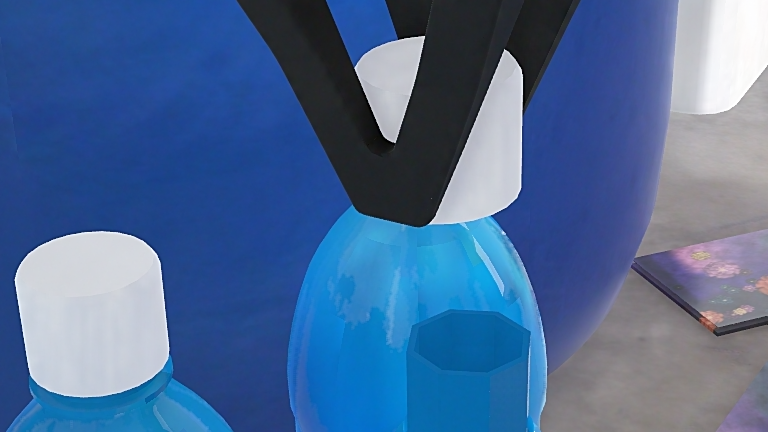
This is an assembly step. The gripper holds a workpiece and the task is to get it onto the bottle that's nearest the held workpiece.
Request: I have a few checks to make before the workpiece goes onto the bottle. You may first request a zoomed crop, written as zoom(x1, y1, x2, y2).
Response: zoom(300, 60, 660, 420)
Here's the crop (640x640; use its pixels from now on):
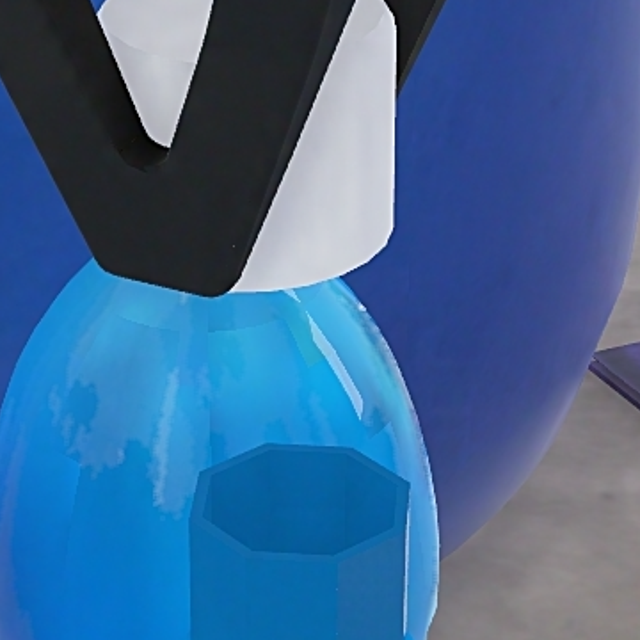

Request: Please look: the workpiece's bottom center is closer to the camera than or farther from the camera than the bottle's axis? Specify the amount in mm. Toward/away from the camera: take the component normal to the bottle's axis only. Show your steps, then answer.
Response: Bottom at (245, 221), bottle at (300, 500)
Gap along the axis ≈ 34.1 mm
Pushed straight on, it lands at (246, 498)
Its miss has a component of 2.5 px farther from the camera
Scale that way ≈ 4.89 px/mm
Offset = 2.5 / 4.89 = 0.5 mm
Answer: farther, 0.5 mm

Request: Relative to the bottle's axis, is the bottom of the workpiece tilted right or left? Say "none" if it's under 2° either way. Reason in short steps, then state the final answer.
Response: Bottom at (245, 221)
10 mm back along its center line: (244, 135)
If it were straight, that would be at (245, 134)
The difference has a component of 0.9 px left
At about 9.74 px/mm, that's 0.9 / 9.74 = 0.1 mm
Its upper end leans asin(0.1 / 10) = 1° that way, so its bottom points right
Answer: none
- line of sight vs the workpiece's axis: 63°
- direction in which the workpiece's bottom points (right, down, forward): [0.03, 0.88, 0.47]
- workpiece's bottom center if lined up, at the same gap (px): (302, 224)
